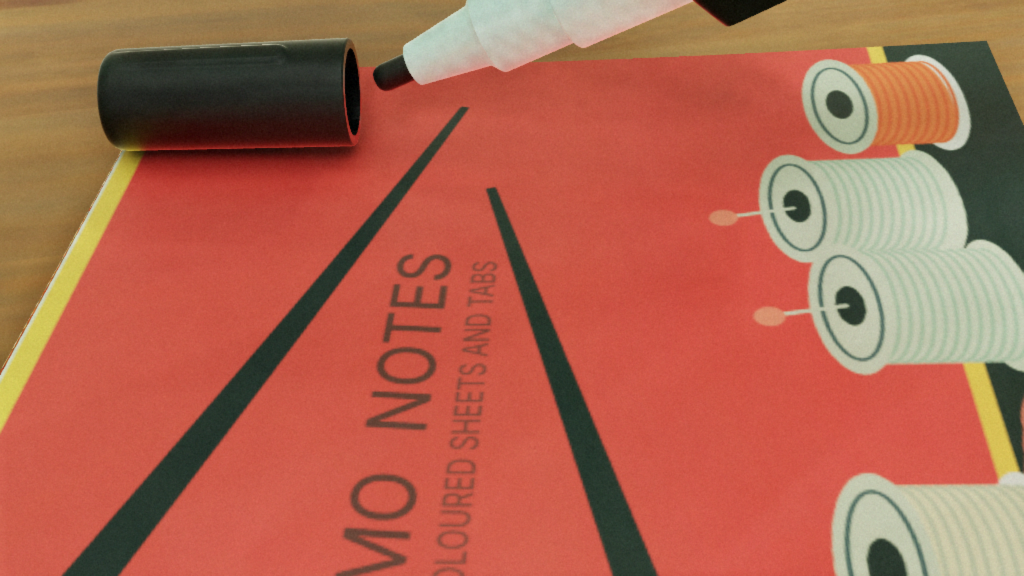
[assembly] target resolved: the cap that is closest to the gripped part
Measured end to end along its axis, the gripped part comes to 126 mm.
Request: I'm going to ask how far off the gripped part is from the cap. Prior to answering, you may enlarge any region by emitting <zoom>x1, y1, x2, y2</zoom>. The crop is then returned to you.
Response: <zoom>200, 0, 520, 320</zoom>
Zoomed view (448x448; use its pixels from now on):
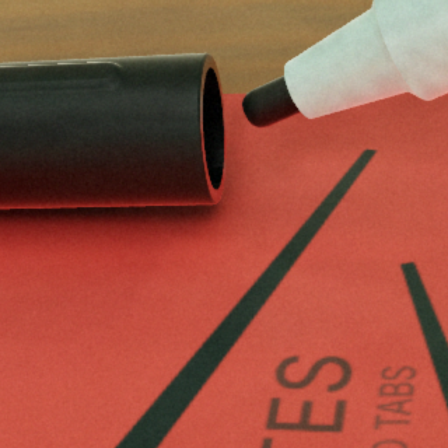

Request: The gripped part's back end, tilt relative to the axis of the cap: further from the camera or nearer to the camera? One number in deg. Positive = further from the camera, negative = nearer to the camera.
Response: -15

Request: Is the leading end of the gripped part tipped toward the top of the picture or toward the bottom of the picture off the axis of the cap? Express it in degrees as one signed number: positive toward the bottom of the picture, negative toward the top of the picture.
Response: 20
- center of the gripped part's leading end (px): (248, 113)
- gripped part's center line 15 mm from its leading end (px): (379, 55)
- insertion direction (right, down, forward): [-1.00, 0.02, 0.07]
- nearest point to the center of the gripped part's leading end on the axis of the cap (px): (251, 127)
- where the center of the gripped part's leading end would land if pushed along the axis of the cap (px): (210, 114)
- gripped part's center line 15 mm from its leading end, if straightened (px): (398, 108)
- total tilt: 25°
